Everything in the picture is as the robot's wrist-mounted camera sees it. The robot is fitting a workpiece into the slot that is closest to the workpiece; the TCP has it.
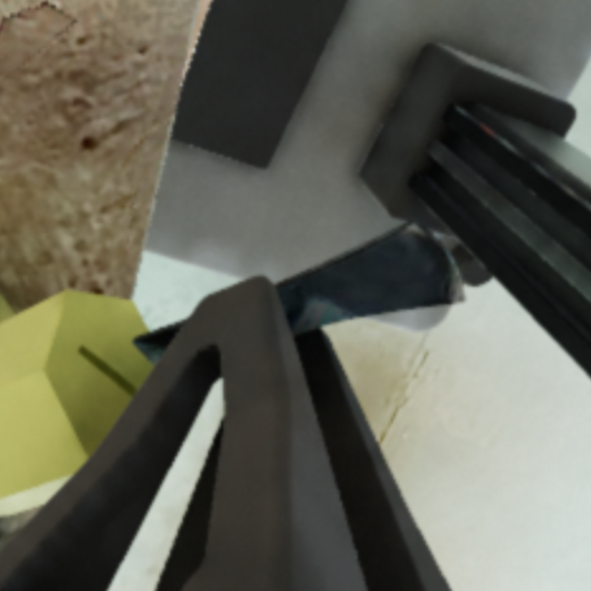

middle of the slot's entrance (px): (114, 375)
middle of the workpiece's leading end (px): (160, 368)
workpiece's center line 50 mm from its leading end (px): (385, 280)
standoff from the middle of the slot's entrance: 5 mm
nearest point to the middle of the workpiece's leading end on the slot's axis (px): (134, 367)
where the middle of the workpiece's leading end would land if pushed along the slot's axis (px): (140, 376)

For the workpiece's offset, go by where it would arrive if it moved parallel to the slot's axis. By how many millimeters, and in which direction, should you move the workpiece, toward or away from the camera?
7 mm toward the camera

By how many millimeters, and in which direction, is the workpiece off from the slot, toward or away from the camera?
7 mm away from the camera

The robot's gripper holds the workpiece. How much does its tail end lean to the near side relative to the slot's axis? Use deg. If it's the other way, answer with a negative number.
0

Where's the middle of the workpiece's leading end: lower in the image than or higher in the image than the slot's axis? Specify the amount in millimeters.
lower, 2 mm
